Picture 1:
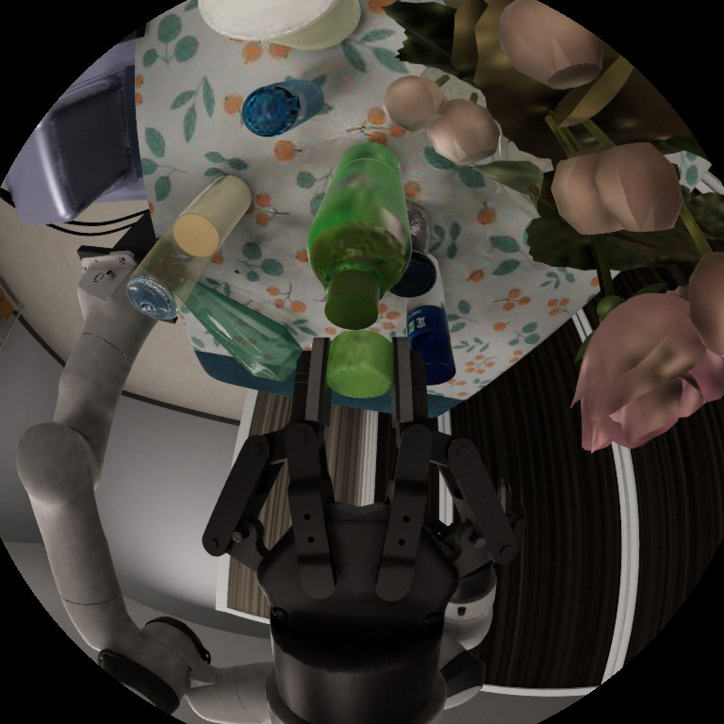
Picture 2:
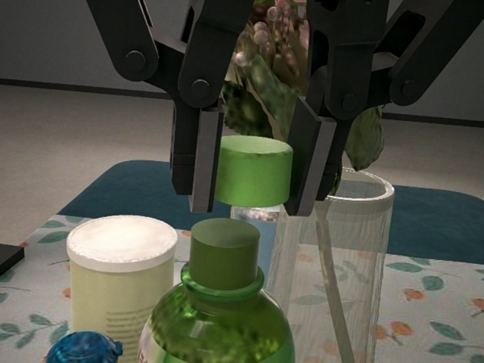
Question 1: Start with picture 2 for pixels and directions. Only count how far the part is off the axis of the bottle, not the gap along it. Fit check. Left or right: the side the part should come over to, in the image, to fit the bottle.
Left

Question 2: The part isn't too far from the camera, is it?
No, it isn't.

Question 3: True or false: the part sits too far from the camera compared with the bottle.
False
